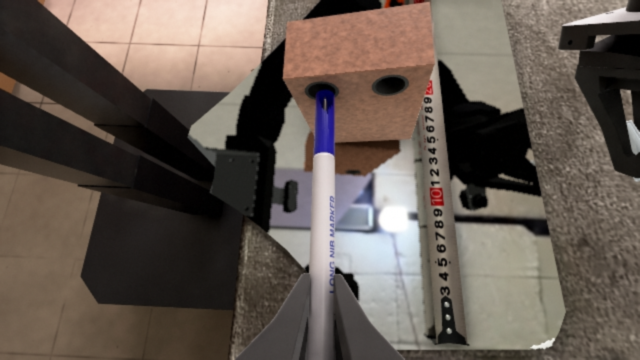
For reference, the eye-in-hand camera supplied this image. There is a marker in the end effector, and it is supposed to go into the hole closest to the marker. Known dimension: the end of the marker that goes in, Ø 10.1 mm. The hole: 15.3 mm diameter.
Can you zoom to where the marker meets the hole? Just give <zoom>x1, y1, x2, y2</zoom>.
<zoom>270, 30, 390, 150</zoom>
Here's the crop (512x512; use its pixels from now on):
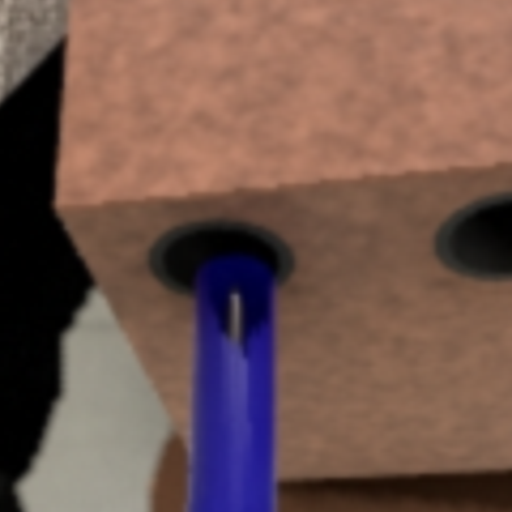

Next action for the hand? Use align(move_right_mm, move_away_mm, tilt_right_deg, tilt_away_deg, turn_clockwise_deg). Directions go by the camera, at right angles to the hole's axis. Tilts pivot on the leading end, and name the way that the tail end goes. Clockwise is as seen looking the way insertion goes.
align(-1.9, 2.1, -1, 11, 0)
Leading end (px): [235, 281]
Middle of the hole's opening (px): [221, 263]
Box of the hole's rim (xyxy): [161, 228, 280, 295]
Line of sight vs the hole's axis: 58°
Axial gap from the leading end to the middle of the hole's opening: 3.9 mm
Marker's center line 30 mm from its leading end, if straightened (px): [228, 502]
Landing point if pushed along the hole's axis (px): [236, 254]
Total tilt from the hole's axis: 11°
